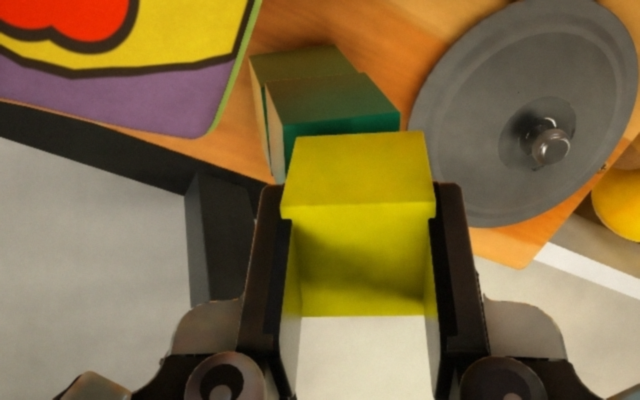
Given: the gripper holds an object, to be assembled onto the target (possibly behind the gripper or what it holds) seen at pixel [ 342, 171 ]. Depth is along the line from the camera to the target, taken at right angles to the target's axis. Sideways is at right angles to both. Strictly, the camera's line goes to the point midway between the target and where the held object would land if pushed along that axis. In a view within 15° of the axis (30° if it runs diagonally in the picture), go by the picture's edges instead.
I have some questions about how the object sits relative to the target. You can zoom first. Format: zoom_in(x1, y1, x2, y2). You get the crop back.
zoom_in(220, 50, 490, 320)
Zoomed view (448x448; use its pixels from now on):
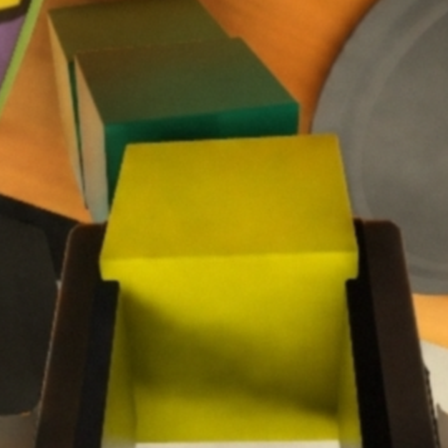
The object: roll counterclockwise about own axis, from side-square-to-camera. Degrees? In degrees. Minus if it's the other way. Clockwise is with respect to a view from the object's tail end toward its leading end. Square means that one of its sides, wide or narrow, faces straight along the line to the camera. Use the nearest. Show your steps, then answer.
Across its leading end, its midline runs from (137, 232) to (335, 225)
Square to the camera, that would run from (136, 227) to (335, 230)
So it's rolled about 3° counterclockwise
=> 3
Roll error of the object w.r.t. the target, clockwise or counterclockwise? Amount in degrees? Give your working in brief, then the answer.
Across its leading end, its midline runs from (137, 232) to (335, 225)
Matched to the target, that would run from (136, 225) to (334, 231)
So it's rolled about 4° counterclockwise
=> 4° counterclockwise
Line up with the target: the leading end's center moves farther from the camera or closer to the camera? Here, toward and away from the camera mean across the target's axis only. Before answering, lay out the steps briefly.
Leading end at (235, 228), target at (204, 201)
Gap along the axis ≈ 8.0 mm
Pushed straight on, it lands at (219, 201)
Its miss has a component of 7.5 px farther from the camera
Scale that way ≈ 5.41 px/mm
Offset = 7.5 / 5.41 = 1.4 mm
=> closer
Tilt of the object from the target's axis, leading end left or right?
right
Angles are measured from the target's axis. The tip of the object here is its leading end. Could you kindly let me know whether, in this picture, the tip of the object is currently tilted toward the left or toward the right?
The tip is tilted toward the right.
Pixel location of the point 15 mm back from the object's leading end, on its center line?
(233, 289)
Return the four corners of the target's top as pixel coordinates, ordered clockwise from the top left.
(103, 125), (302, 102), (290, 266), (113, 293)
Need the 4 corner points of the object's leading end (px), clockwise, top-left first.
(125, 142), (337, 132), (333, 306), (147, 311)
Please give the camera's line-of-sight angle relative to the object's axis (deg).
33
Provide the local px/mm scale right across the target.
6.6
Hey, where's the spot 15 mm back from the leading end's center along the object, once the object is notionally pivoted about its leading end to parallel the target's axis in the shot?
(268, 286)
